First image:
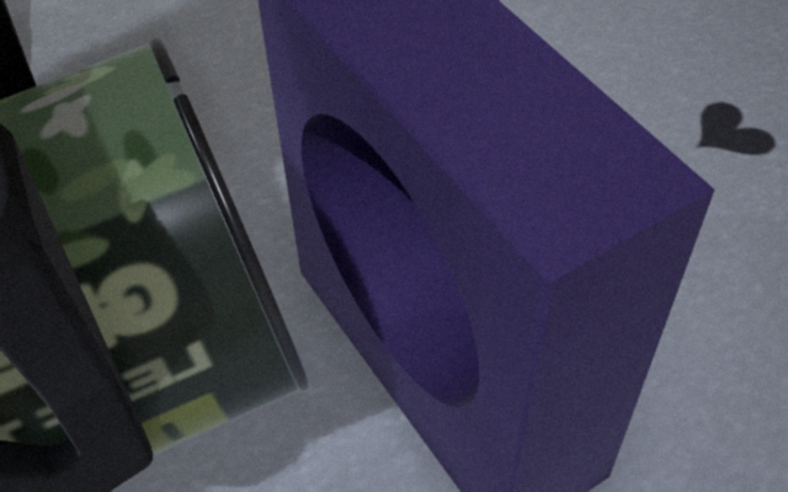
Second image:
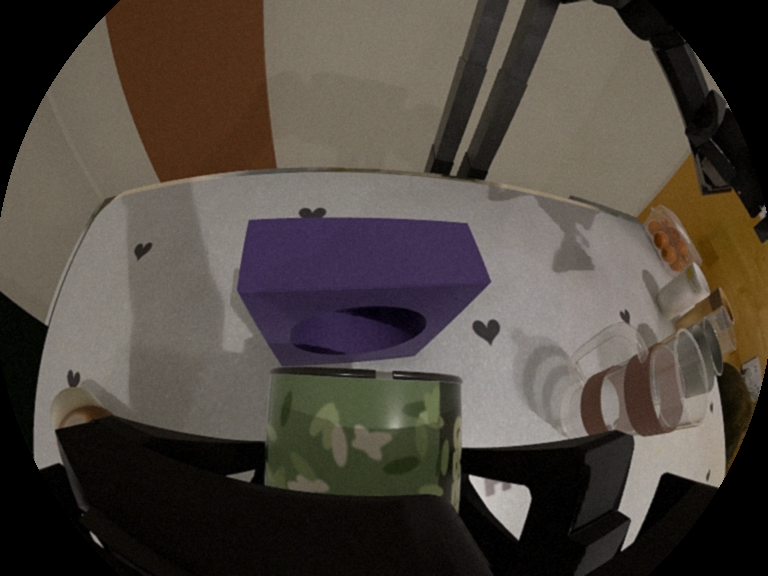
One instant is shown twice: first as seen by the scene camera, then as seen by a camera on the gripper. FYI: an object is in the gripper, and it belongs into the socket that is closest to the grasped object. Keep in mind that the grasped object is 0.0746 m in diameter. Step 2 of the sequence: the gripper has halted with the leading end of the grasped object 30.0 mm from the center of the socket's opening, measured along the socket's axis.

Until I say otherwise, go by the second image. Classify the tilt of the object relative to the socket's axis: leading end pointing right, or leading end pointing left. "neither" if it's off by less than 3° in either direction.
right
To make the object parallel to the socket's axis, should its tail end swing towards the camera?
yes
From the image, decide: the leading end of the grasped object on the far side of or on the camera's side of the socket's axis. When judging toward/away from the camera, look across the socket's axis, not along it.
camera's side
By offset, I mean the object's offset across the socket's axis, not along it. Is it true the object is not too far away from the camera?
Yes
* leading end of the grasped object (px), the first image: [236, 214]
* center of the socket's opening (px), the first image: [382, 263]
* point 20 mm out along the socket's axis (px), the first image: [307, 303]
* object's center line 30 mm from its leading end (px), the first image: [90, 275]
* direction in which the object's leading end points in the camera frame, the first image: [0.91, -0.39, 0.14]
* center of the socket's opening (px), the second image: [358, 335]
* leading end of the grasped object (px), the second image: [365, 379]
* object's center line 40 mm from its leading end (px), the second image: [362, 478]
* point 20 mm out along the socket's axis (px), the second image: [362, 371]
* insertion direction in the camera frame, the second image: [-0.15, -0.87, 0.47]
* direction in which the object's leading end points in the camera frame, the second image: [0.03, -0.91, 0.41]
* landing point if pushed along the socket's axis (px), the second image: [356, 310]
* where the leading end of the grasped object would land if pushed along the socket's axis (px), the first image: [366, 152]
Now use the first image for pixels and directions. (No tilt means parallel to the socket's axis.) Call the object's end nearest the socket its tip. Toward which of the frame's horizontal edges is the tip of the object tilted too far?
Toward the bottom edge
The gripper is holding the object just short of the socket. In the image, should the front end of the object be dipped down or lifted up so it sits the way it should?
up
